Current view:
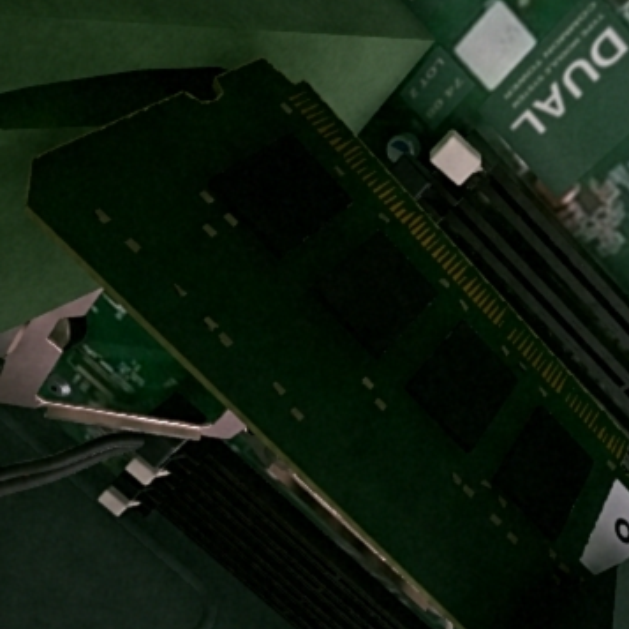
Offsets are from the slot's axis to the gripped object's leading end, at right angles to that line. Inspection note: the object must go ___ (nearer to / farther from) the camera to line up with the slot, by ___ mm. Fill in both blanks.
Farther from, 2.5 mm
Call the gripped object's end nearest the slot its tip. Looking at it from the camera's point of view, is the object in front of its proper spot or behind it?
front
